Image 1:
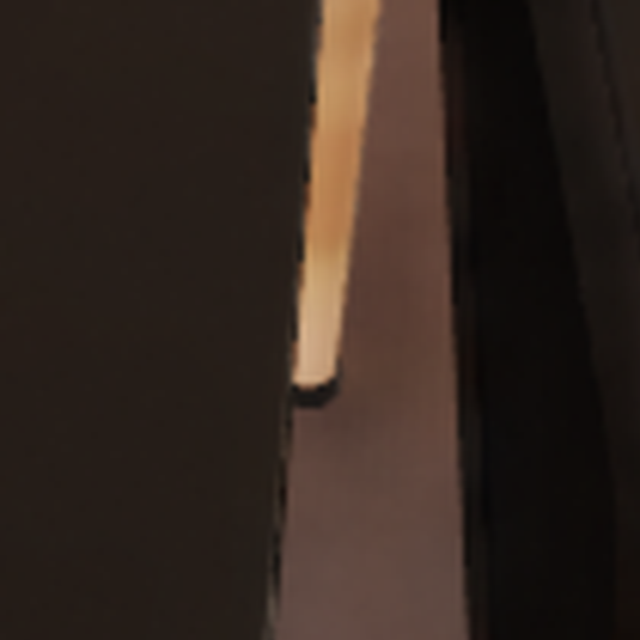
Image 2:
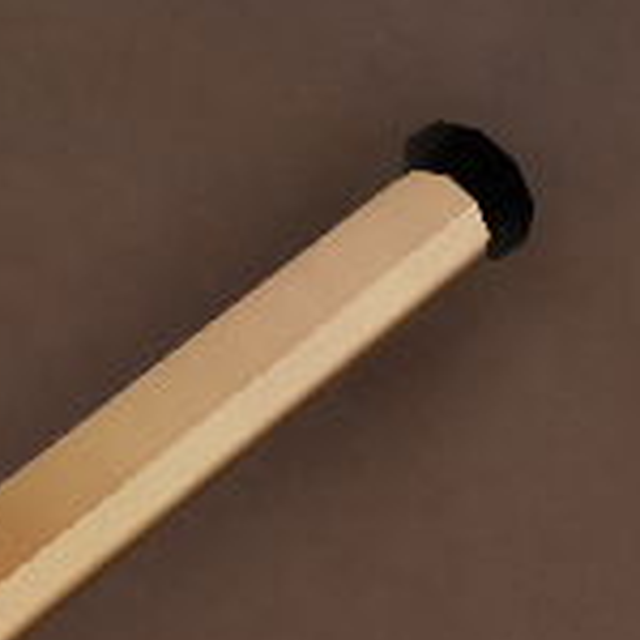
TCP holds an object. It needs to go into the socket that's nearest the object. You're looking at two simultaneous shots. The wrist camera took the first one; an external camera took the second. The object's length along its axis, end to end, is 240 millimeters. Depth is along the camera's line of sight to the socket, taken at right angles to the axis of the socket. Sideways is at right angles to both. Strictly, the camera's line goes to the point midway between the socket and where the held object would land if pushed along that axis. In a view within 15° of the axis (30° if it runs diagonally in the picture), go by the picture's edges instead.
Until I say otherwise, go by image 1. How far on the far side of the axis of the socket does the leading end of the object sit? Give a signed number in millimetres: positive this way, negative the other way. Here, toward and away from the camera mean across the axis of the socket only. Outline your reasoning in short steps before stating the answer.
Image 1: leading end at [310, 358], socket at [307, 373]
Image 2: leading end at [436, 225], socket at [467, 190]
Let g be the gap along the axis, d the offset away from image 1's camera, and s the offset to the right in image 1
s ≈ 0.1 mm
In image 1 it looks 1.0 mm out along the axis: 0.4 g + 0.92 d = 1.0
In image 2 it looks 1.5 mm out along the axis: 0.71 g + 0.54 d + 0.45 s = 1.5
Solving: g = 1.8 mm, d = 0.3 mm
Final answer: 0.3
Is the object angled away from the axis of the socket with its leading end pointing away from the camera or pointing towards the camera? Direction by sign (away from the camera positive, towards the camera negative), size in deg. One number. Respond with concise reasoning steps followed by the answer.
If it were straight, the object would be seen about 24° from end-on
It's seen about 20° from end-on
Its rear end leans 24 - 20 = 4° towards the camera, so its leading end points away from the camera
Final answer: 4
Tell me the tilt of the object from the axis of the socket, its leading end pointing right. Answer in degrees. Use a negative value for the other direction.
1
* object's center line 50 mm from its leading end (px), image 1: [336, 47]
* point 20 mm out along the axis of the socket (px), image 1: [322, 248]
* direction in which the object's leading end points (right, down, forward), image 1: [0.01, 0.56, 0.83]
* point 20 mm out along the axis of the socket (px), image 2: [113, 497]
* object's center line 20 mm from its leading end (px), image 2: [84, 506]
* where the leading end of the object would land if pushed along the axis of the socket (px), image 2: [465, 199]
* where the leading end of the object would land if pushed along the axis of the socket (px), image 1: [308, 368]
